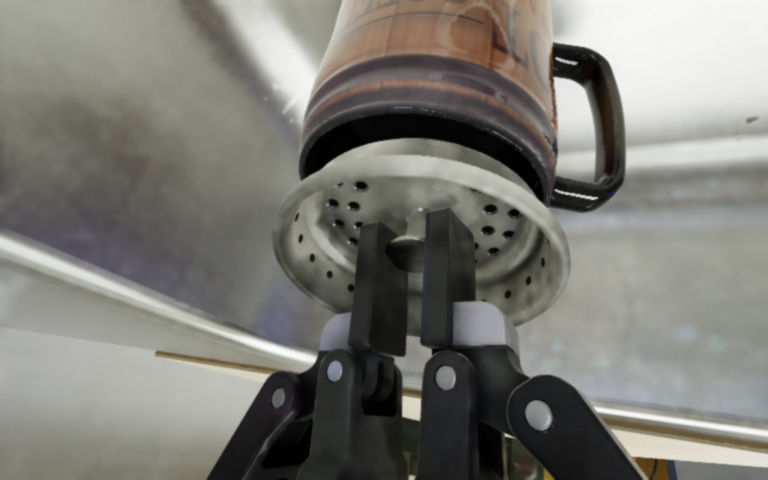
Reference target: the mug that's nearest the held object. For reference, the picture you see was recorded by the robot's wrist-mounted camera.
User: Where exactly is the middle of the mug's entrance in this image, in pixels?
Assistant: (418, 202)
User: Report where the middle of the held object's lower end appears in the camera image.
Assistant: (420, 216)
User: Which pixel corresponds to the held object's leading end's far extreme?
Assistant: (412, 269)
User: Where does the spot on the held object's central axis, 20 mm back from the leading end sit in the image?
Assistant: (413, 267)
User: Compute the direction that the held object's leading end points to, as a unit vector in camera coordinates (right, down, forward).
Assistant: [0.16, -0.78, 0.60]
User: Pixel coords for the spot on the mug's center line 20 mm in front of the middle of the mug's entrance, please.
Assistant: (410, 253)
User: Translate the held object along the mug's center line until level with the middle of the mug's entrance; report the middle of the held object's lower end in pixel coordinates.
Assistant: (423, 193)
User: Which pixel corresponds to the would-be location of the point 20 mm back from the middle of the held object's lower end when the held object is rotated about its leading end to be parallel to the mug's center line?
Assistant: (412, 273)
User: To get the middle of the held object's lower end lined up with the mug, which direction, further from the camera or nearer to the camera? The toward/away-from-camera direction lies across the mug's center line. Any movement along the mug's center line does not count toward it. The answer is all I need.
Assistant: further
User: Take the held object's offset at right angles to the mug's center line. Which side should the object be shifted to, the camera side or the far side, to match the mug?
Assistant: The far side, 6.1 mm.
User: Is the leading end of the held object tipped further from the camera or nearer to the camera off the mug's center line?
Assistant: further
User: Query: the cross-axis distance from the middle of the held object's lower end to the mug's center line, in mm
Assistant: 6.3 mm
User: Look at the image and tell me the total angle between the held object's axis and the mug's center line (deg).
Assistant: 10.9 degrees
